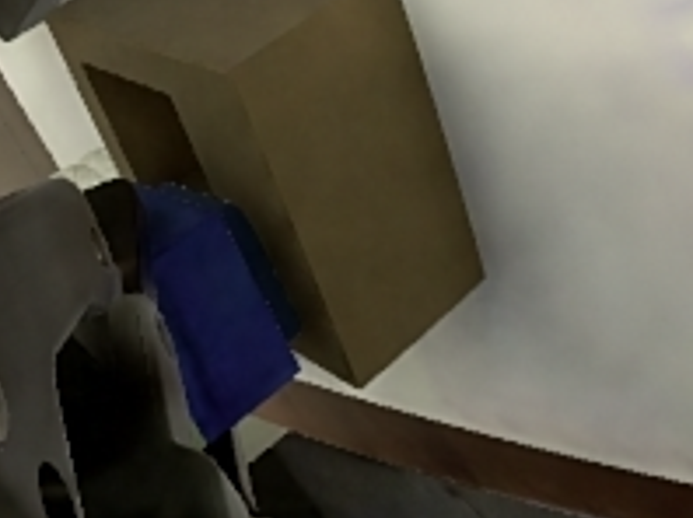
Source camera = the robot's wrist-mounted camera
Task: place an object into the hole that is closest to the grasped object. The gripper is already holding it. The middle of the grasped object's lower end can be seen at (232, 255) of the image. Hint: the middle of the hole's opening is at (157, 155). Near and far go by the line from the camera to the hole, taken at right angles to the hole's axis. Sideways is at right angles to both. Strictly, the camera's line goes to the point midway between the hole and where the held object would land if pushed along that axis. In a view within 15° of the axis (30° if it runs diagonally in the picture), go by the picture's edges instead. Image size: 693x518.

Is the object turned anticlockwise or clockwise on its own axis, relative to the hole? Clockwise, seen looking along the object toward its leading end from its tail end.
Anticlockwise
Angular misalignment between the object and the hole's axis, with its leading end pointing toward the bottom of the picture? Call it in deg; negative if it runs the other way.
-1
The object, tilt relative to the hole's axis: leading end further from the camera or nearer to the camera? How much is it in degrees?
Further, 1°
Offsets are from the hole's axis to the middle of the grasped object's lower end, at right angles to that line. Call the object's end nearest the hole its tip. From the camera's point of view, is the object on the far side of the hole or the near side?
The near side
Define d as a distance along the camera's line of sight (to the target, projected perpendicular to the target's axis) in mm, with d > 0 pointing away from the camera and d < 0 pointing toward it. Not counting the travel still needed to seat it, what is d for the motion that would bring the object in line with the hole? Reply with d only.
6
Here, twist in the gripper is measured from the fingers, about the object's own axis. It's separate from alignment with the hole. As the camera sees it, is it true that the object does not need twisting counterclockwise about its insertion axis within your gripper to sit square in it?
Yes
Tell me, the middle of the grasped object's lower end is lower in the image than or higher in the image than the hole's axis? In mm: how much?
Lower, 21 mm
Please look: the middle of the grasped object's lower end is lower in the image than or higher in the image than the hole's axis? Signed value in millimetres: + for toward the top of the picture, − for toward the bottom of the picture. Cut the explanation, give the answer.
-21
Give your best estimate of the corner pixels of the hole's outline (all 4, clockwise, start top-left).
(79, 61), (169, 94), (241, 256), (147, 203)
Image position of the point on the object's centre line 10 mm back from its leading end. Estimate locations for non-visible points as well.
(185, 290)
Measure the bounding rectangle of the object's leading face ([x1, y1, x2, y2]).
[160, 177, 309, 337]
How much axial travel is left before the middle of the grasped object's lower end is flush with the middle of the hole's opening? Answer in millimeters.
1 mm
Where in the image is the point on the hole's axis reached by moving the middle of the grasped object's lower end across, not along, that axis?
(150, 160)
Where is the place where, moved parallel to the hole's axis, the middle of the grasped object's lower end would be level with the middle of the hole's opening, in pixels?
(239, 250)
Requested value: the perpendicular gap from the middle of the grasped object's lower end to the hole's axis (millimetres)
22 mm
